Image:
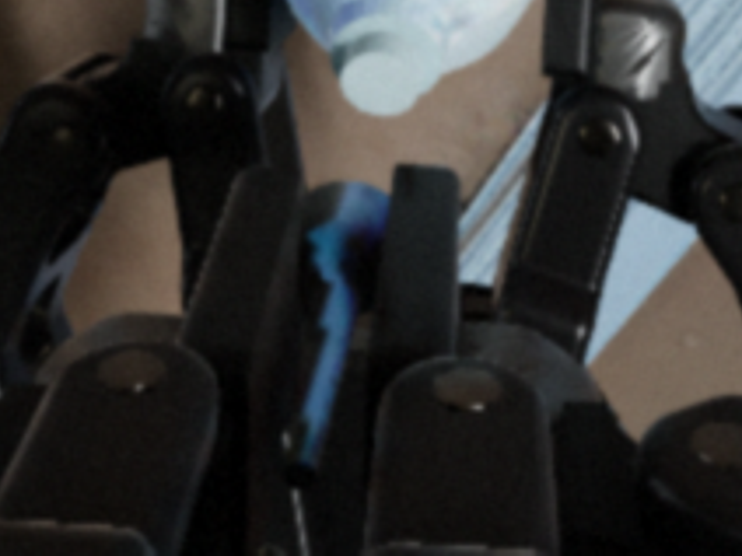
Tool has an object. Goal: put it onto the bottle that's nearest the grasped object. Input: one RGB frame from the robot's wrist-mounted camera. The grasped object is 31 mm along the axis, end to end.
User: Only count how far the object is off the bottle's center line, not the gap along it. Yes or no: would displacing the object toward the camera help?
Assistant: Yes

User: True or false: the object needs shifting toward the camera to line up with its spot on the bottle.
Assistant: True

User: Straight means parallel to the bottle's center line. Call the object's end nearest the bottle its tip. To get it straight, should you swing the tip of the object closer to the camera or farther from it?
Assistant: closer

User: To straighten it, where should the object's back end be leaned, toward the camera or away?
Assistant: It should be leaned away from the camera.

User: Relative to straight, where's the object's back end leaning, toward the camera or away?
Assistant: It's leaning toward the camera.
